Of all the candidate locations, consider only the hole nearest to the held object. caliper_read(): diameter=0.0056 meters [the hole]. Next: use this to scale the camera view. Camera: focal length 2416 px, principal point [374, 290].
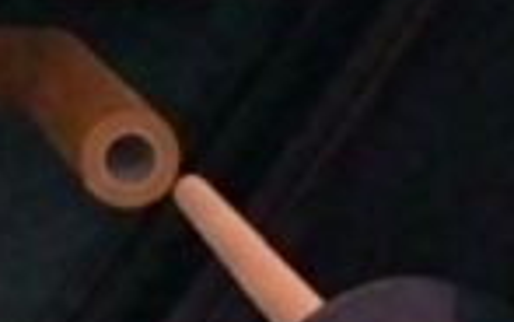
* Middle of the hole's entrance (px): [130, 159]
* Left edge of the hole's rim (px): [104, 160]
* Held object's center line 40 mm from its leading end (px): [280, 293]
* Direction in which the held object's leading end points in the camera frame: [-0.27, -0.26, 0.93]
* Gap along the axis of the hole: 10.5 mm
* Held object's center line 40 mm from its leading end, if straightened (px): [287, 290]
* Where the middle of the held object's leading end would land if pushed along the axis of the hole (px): [168, 169]
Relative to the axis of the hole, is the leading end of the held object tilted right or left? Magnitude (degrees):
Right, 1°
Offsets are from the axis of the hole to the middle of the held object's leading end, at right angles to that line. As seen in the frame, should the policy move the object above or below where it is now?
Above
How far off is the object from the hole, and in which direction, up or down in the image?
1.4 mm down
